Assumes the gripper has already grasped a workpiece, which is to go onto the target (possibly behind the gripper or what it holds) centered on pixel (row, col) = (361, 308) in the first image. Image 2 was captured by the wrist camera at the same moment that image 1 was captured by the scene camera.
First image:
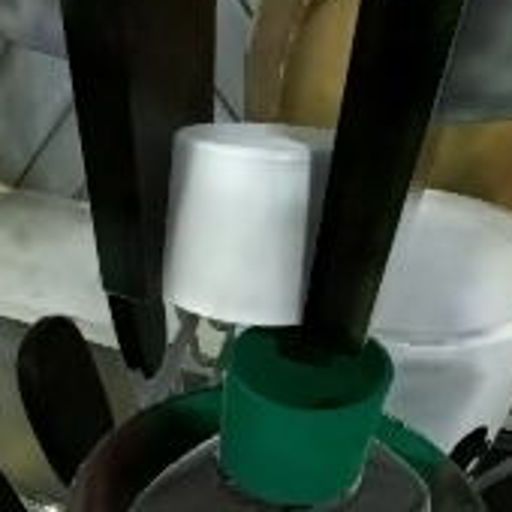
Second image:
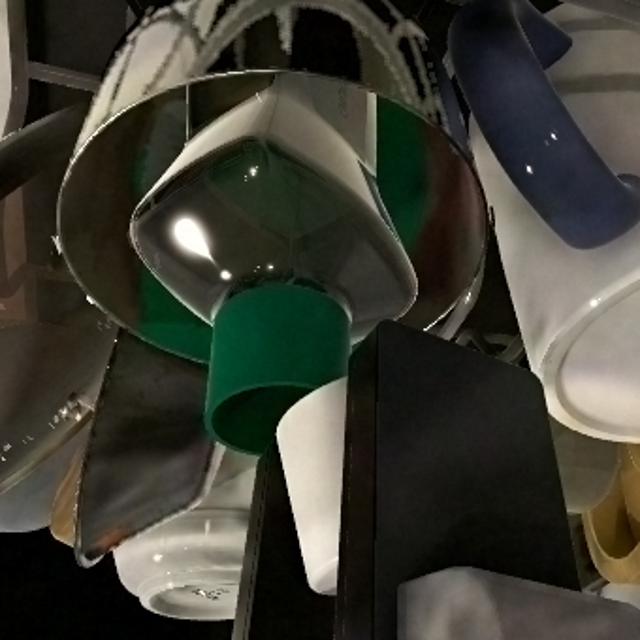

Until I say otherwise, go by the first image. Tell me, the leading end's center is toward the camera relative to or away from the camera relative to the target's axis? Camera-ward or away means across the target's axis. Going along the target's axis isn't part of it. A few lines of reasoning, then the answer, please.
The first image: leading end at [248, 292], target at [308, 361]
The second image: leading end at [368, 412], target at [280, 423]
Let g be the gap along the axis, d the offset away from the first image's camera, and s the offset to the right in the first image
s ≈ -8.8 mm
In the first image it looks 7.6 mm out along the axis: 0.81 g + 0.58 d + 0.04 s = 7.6
In the second image it looks 10.8 mm across the axis (right is positive): 0.99 d - 0.13 s = 10.8
Solving: g = 2.8 mm, d = 9.8 mm
=> Away
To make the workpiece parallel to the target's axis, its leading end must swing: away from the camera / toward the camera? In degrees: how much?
13° away
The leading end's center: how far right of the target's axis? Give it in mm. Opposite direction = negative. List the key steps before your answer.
Leading end at [248, 292], target at [308, 361]
Gap along the axis ≈ 2.7 mm
Pushed straight on, it lands at [246, 311]
Its miss has a component of 68.8 px left
Scale that way ≈ 7.84 px/mm
Offset = 68.8 / 7.84 = 8.8 mm
=> -8.8
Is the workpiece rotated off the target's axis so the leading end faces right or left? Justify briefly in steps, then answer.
Leading end at [248, 292]
10 mm back along its center line: [262, 211]
If it were straight, that would be at [257, 217]
The difference has a component of 3.0 px right
At about 8.31 px/mm, that's 3.0 / 8.31 = 0.4 mm
Its back end leans asin(0.4 / 10) = 2° that way, so its leading end points left
=> Left
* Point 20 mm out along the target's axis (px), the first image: [344, 193]
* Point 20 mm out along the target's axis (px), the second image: [277, 579]
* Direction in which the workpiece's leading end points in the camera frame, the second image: [-0.26, -0.78, 0.57]
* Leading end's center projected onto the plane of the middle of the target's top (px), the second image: [366, 393]
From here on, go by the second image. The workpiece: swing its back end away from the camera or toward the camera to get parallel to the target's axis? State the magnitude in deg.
5° toward
